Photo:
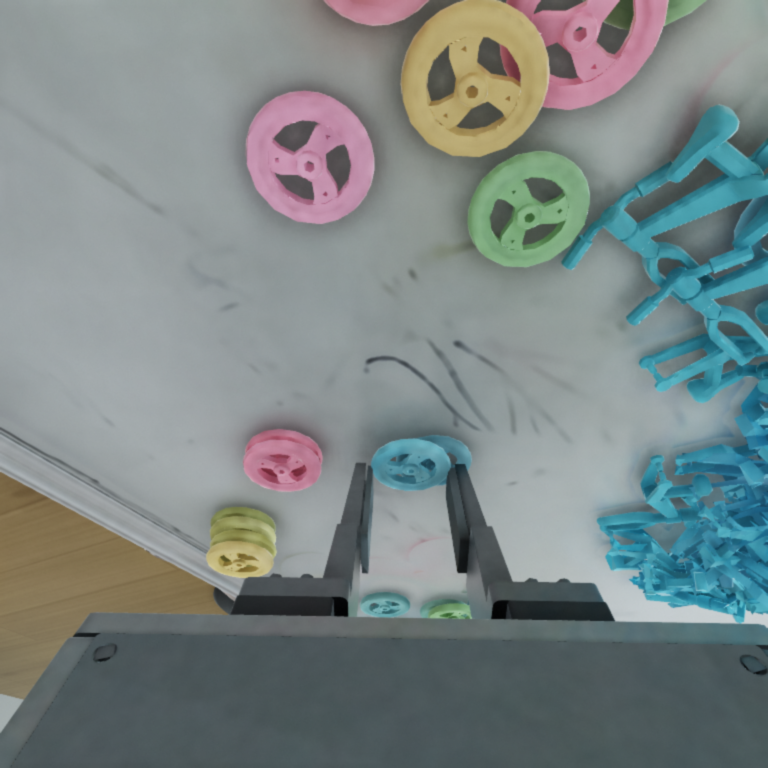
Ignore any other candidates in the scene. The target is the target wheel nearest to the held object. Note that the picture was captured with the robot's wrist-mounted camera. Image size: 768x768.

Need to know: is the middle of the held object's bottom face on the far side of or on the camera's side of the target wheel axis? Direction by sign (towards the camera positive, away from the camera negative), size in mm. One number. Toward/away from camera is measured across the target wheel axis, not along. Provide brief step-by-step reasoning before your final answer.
Leading end at (410,460), target wheel at (433,466)
Gap along the axis ≈ 2.1 mm
Pushed straight on, it lands at (410,456)
Its miss has a component of 11.5 px towards the camera
Scale that way ≈ 1.53 px/mm
Offset = 11.5 / 1.53 = 7.5 mm
=> 7.5
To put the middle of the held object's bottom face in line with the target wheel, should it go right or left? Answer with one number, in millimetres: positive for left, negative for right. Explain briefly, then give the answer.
Leading end at (410,460), target wheel at (433,466)
Gap along the axis ≈ 2.1 mm
Pushed straight on, it lands at (410,456)
Its miss has a component of 22.7 px left
Scale that way ≈ 2.53 px/mm
Offset = 22.7 / 2.53 = 9.0 mm
=> -9.0
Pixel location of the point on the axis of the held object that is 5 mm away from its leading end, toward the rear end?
(410,471)
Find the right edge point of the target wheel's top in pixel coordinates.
(471,464)
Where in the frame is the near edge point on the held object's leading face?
(408,436)
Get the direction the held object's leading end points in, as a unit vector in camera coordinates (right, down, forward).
[0.03, -0.71, 0.70]
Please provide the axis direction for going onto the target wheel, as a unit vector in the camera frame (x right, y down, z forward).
[0.01, -0.70, 0.72]
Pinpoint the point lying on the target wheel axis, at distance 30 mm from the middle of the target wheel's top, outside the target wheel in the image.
(439,535)
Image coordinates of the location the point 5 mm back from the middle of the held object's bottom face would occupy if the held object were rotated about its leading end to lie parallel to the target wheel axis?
(411,471)
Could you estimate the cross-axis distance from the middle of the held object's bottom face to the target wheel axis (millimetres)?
11.7 mm
